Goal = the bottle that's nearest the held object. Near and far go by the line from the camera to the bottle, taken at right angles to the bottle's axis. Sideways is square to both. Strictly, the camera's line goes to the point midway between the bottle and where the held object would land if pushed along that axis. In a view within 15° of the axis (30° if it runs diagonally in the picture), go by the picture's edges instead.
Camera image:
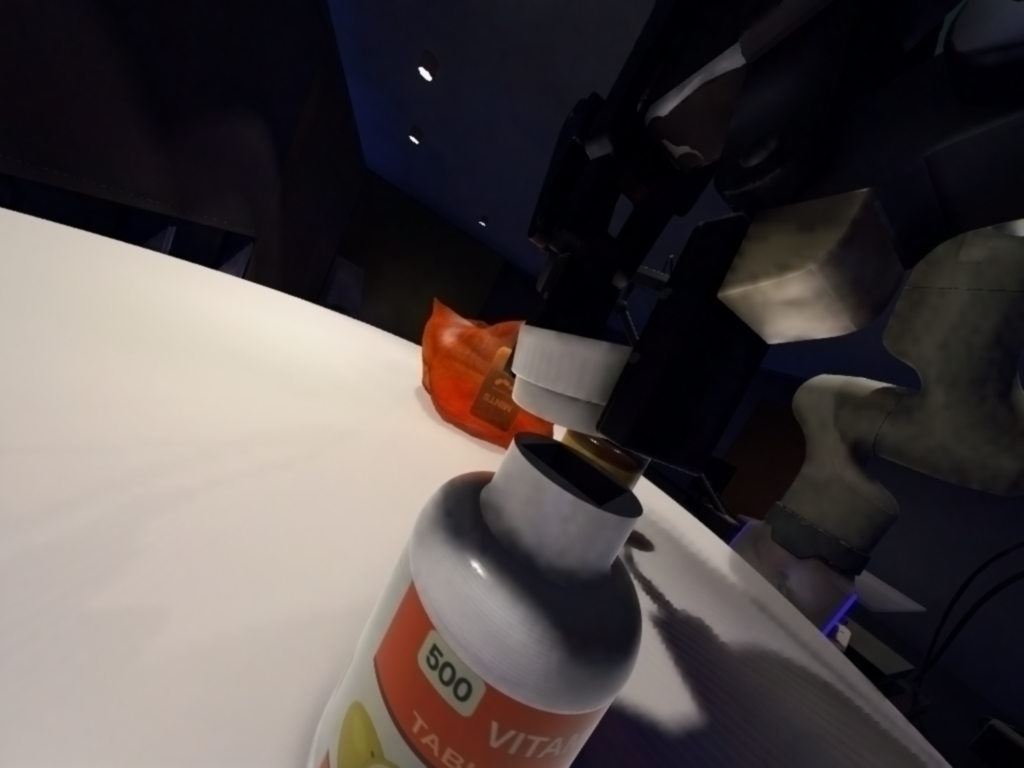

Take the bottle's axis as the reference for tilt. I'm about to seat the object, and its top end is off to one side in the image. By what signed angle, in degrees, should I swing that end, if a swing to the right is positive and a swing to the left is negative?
13°
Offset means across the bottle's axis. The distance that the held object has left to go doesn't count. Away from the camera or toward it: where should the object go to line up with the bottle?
Toward it
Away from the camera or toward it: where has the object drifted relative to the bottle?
Away from it
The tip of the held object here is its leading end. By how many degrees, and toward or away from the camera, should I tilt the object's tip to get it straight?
8 degrees, toward the camera.
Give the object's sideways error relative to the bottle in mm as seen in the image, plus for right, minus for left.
-4.4 mm
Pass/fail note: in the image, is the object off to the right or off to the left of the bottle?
Off to the left
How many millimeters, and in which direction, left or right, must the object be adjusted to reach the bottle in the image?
4.4 mm, right
